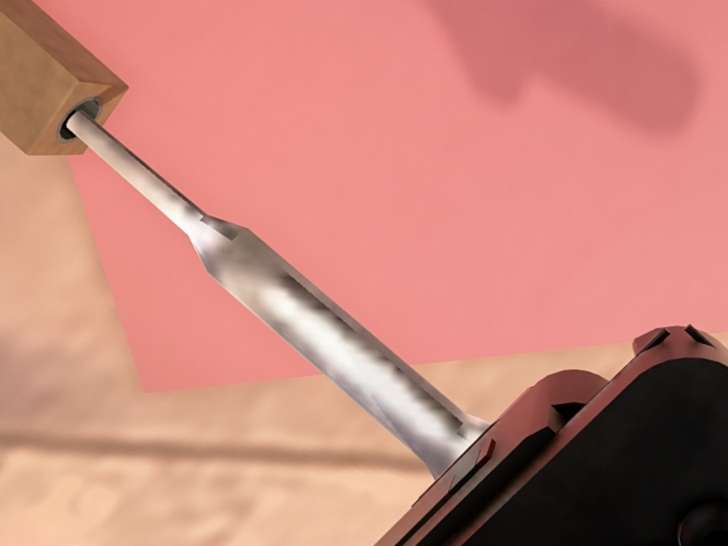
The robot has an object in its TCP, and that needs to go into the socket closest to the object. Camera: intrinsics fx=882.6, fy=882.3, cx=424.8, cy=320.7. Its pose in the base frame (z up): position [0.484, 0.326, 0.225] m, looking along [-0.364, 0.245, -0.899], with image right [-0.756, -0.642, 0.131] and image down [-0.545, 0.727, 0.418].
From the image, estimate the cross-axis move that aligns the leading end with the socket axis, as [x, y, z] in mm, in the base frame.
[-1.0, 0.5, -2.4]
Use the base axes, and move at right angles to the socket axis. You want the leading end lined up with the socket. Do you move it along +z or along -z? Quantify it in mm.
2.4 mm -z
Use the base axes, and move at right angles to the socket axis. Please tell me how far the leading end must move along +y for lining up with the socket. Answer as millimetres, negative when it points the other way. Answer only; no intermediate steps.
0.5
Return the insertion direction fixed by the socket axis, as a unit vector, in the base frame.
[0.92, 0.00, -0.38]
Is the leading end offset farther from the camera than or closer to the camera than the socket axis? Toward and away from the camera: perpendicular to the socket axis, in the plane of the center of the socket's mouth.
Closer
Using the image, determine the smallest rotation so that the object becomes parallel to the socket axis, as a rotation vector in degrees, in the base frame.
[1, 6, 1]
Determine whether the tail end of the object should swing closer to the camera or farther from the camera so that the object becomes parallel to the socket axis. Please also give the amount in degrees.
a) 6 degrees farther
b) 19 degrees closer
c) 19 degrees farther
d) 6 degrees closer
d
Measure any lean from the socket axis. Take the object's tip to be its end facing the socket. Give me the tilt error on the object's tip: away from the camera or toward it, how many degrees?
Toward the camera, 6°
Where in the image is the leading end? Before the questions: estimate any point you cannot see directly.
(74, 118)
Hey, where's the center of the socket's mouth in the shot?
(79, 120)
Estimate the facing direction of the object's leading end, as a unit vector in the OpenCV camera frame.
[-0.75, -0.66, -0.11]
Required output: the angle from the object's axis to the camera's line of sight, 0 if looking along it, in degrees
72
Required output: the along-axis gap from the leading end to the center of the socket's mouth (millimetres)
0.4
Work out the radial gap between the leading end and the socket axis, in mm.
2.7
